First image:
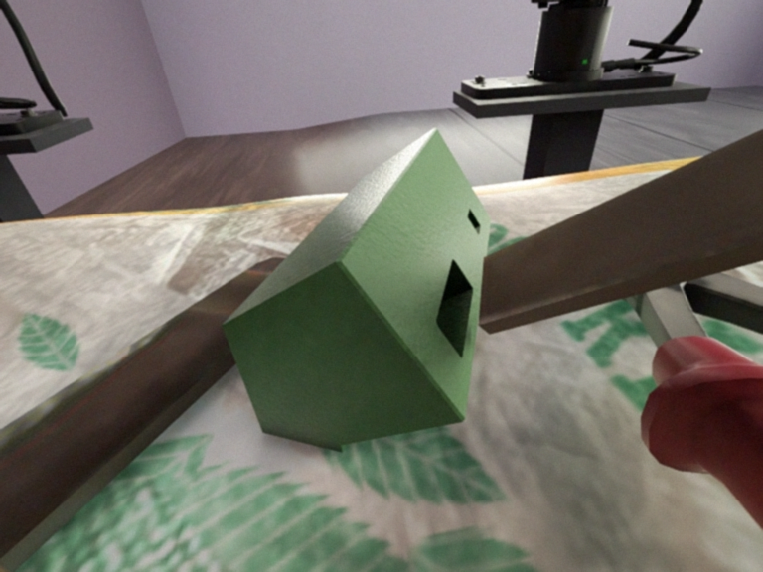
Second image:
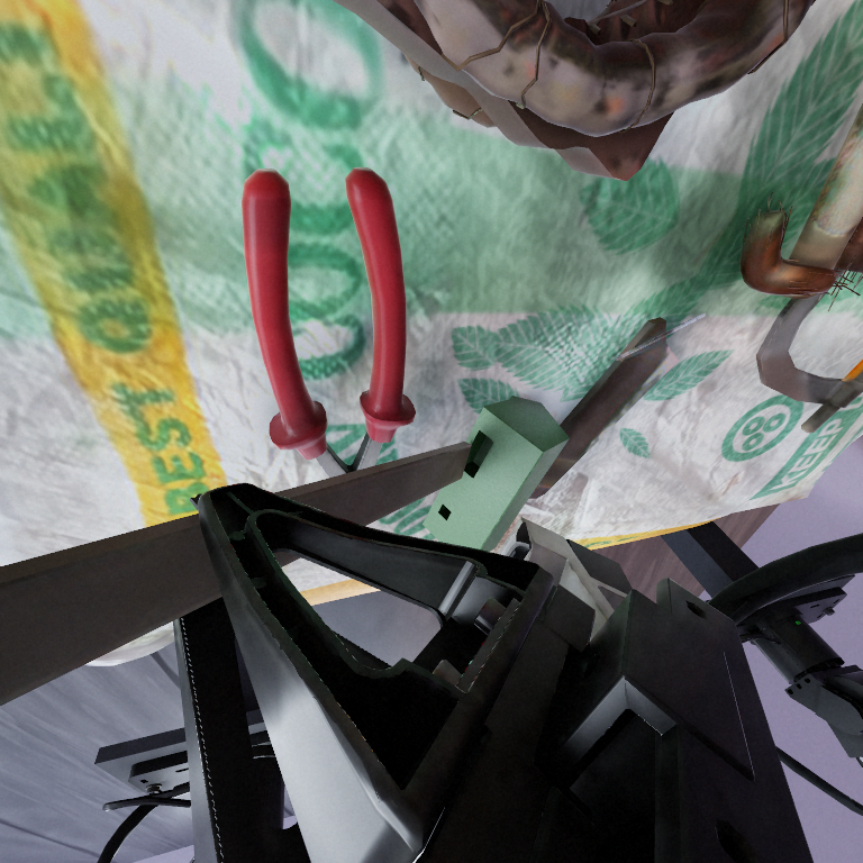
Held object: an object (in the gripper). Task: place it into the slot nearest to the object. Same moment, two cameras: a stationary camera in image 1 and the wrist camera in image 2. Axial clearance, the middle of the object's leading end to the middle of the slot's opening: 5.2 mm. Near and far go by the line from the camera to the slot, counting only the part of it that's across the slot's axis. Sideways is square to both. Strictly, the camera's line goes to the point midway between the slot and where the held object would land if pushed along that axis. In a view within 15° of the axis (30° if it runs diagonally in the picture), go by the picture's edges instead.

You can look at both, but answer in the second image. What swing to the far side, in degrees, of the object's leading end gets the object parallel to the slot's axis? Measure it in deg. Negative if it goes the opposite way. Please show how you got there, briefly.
If it were straight, the object would be seen about 38° from end-on
It's seen about 27° from end-on
Its back end leans 38 - 27 = 11° to the near side, so its leading end points to the far side
Answer: -11
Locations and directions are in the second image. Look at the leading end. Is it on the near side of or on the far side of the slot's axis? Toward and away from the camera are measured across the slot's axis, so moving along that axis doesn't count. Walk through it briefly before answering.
The second image: leading end at (463, 460), slot at (476, 454)
The first image: leading end at (484, 293), slot at (457, 303)
Let g be the gap along the axis, d the offset away from the second image's camera, and s the offset downward in the second image
s ≈ 0.0 mm
In the second image it looks 7.7 mm out along the axis: 0.59 g + 0.81 d = 7.7
In the first image it looks 7.0 mm out along the axis: 0.92 g + 0.38 d + 0.01 s = 7.0
Solving: g = 5.3 mm, d = 5.7 mm
Answer: Far side
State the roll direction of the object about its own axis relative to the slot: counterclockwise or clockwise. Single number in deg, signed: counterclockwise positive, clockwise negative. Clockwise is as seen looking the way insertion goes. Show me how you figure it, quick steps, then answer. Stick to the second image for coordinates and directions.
Across its leading end, its midline runs from (458, 477) to (468, 442)
Matched to the slot, that would run from (454, 475) to (472, 445)
So it's rolled about 15° counterclockwise
Answer: 15
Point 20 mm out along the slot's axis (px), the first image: (541, 271)
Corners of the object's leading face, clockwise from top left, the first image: (481, 256), (493, 267), (488, 335), (475, 324)
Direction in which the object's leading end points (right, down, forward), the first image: [-0.65, 0.33, 0.69]
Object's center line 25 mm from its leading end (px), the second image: (442, 468)
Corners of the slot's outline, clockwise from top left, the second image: (479, 429), (494, 441), (473, 479), (459, 467)
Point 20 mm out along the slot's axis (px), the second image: (454, 463)
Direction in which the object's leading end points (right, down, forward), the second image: [0.49, -0.10, 0.87]
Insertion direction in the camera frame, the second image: [0.63, -0.19, 0.76]
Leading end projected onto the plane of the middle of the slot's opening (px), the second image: (468, 458)
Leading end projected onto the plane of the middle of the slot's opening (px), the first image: (465, 300)
